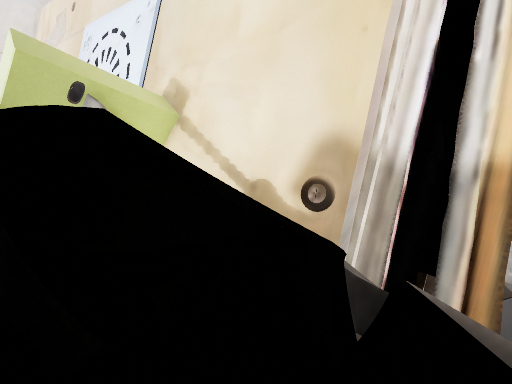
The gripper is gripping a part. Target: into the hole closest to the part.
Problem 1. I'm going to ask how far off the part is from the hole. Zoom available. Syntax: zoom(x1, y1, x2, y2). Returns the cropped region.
zoom(40, 50, 140, 150)
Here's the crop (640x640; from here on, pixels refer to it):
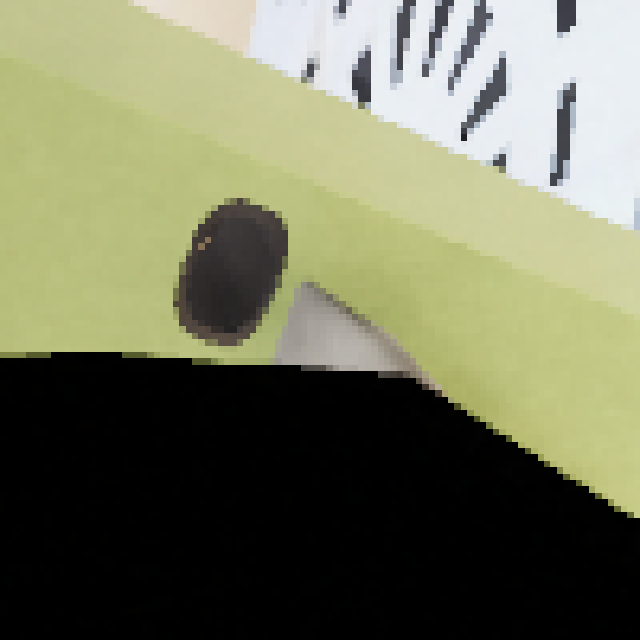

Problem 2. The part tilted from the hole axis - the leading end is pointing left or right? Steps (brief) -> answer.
Leading end at x=292, y=322
10 mm back along its center line: x=360, y=381
If it were straight, that would be at x=322, y=382
The difference has a component of 35.8 px right
At about 15.03 px/mm, that's 35.8 / 15.03 = 2.4 mm
Its rear end leans asin(2.4 / 10) = 14° that way, so its leading end points left
Answer: Left

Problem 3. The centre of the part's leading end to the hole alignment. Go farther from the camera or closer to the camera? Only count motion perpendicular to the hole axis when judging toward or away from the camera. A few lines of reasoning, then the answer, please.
Leading end at x=292, y=322, hole at x=231, y=274
Gap along the axis ≈ 0.3 mm
Pushed straight in, it lands at x=291, y=320
Its miss has a component of 60.4 px farther from the camera
Scale that way ≈ 13.95 px/mm
Offset = 60.4 / 13.95 = 4.3 mm
Answer: Closer

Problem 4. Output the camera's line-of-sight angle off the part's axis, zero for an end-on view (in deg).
33 deg
